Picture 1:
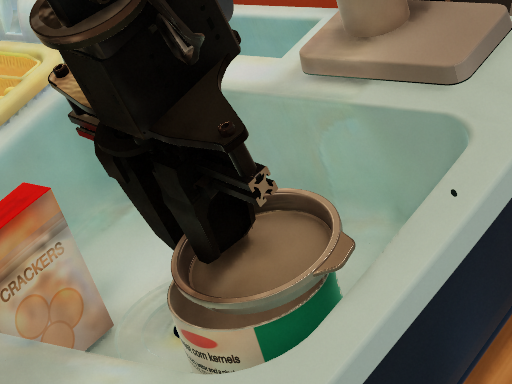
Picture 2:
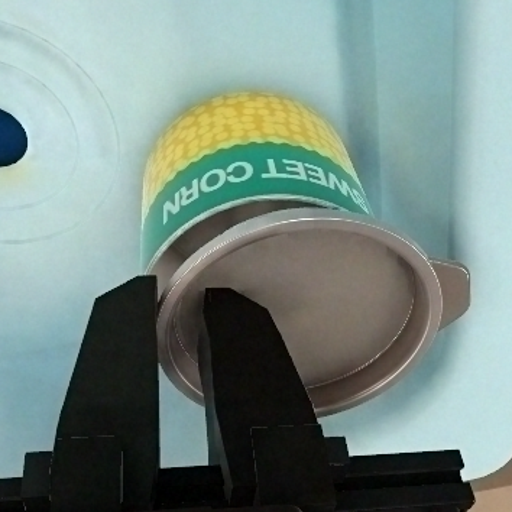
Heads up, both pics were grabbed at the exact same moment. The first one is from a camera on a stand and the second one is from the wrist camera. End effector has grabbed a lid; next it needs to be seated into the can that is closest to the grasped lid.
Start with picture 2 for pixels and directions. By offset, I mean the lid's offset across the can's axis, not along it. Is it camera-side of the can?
Yes.
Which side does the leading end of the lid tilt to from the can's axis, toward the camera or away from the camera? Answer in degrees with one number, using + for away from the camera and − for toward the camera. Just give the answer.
-4.0
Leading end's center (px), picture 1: (262, 262)
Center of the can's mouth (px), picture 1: (248, 277)
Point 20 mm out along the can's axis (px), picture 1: (233, 231)
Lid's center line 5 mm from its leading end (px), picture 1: (257, 251)
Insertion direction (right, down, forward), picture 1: [0.26, 0.82, 0.51]
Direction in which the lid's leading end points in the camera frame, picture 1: [0.30, 0.78, 0.56]
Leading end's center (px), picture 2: (294, 306)
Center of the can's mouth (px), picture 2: (270, 308)
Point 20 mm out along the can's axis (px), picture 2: (281, 368)
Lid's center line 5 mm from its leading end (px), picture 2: (298, 322)
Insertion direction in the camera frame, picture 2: [-0.12, -0.64, 0.76]
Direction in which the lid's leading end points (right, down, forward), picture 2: [-0.13, -0.69, 0.71]
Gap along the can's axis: 5 mm
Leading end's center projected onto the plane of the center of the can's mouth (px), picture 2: (291, 292)
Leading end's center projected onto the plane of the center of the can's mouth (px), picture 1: (265, 273)
